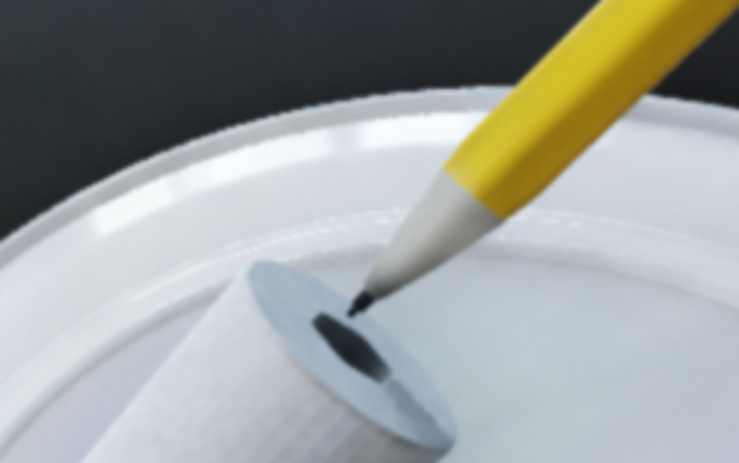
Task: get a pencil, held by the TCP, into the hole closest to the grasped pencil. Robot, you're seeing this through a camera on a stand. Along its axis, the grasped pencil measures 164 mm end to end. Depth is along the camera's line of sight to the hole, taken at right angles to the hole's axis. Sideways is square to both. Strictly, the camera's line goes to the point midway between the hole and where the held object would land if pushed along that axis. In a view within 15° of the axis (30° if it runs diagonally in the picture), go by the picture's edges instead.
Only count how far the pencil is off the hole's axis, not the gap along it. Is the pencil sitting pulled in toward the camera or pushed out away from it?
Pushed out away from the camera, 3 mm.
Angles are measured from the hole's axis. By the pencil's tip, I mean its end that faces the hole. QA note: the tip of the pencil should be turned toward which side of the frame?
Right
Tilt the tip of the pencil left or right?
Right
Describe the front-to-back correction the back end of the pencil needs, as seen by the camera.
Leaning toward the camera
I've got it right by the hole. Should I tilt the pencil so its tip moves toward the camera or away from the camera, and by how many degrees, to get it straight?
Tip away from the camera, 5°
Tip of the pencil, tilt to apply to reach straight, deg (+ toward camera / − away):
-5°
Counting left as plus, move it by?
-2 mm
